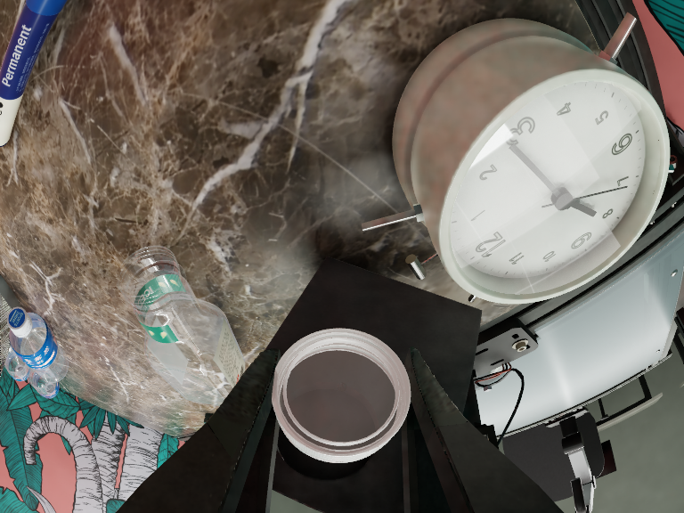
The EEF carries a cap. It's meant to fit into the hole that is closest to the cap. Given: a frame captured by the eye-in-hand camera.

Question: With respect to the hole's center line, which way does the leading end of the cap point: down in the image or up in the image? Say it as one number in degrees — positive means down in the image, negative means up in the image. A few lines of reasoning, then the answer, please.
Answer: Leading end at (338, 402)
10 mm back along its center line: (340, 393)
If it were straight, that would be at (340, 392)
The difference has a component of 0.5 px down in the image
At about 3.08 px/mm, that's 0.5 / 3.08 = 0.2 mm
Its back end leans asin(0.2 / 10) = 1° that way, so its leading end points up in the image
Answer: -1

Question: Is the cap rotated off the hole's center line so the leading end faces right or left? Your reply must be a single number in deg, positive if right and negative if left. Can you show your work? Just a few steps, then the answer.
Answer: Leading end at (338, 402)
10 mm back along its center line: (340, 393)
If it were straight, that would be at (340, 392)
The difference has a component of 0.5 px right
At about 3.37 px/mm, that's 0.5 / 3.37 = 0.1 mm
Its back end leans asin(0.1 / 10) = 1° that way, so its leading end points left
Answer: -1

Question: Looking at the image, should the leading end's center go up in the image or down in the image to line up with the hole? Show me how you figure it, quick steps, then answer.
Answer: Leading end at (338, 402), hole at (326, 429)
Gap along the axis ≈ 28.6 mm
Pushed straight in, it lands at (335, 422)
Its miss has a component of 6.8 px up in the image
Scale that way ≈ 2.3 px/mm
Offset = 6.8 / 2.3 = 3.0 mm
Answer: Down
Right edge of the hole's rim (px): (379, 429)
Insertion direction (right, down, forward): [-0.06, 0.70, 0.71]
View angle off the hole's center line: 13°
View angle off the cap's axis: 17°
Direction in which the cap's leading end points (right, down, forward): [-0.07, 0.69, 0.72]
